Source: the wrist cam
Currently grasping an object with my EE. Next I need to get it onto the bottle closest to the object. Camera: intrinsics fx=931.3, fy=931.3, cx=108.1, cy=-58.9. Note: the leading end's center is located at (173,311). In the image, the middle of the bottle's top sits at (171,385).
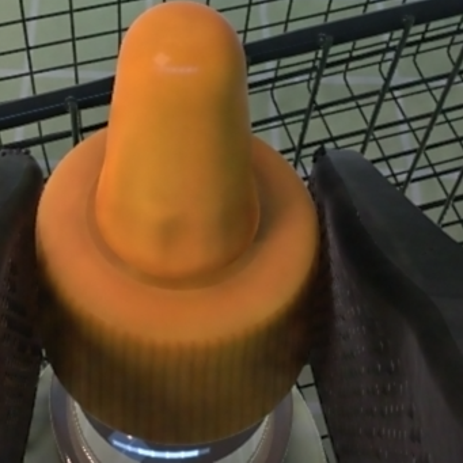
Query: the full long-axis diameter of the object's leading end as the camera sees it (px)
272
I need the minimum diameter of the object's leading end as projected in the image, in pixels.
244
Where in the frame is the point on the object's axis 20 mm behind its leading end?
(177,199)
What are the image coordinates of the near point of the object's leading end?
(165,448)
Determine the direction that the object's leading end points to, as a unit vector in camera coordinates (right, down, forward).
[0.02, 0.82, 0.58]
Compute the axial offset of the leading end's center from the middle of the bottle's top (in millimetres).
19
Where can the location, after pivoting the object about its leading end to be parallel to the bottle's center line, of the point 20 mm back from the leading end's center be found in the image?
(177,239)
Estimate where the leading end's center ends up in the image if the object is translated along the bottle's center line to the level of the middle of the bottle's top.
(170,363)
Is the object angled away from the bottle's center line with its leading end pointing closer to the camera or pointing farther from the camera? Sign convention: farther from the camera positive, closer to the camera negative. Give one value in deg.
-13
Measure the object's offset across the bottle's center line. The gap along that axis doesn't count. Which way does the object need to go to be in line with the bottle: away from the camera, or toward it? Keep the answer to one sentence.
It needs to go toward the camera.
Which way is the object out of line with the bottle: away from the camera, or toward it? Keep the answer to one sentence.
It is out of line away from the camera.
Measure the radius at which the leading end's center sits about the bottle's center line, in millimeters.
3
